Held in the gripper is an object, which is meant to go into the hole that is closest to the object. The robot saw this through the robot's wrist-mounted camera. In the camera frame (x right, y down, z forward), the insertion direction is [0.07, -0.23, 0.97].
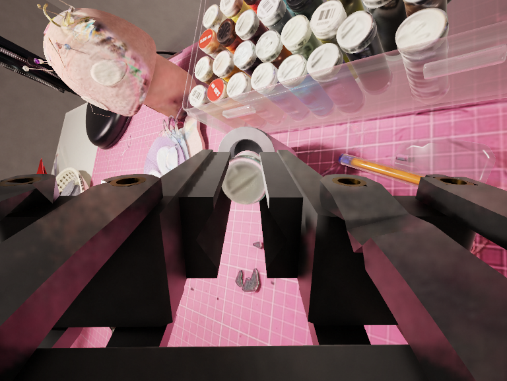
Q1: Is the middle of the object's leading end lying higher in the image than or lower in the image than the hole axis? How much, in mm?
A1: lower, 6 mm

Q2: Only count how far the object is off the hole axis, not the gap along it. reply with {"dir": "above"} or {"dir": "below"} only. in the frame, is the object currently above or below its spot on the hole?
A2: {"dir": "below"}

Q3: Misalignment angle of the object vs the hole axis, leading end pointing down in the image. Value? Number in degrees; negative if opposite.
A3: 4
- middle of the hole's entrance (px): (246,156)
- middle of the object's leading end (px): (248,166)
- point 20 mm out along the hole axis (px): (242,160)
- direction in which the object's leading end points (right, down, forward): [0.01, -0.16, 0.99]
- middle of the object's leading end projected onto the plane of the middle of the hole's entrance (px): (248,166)
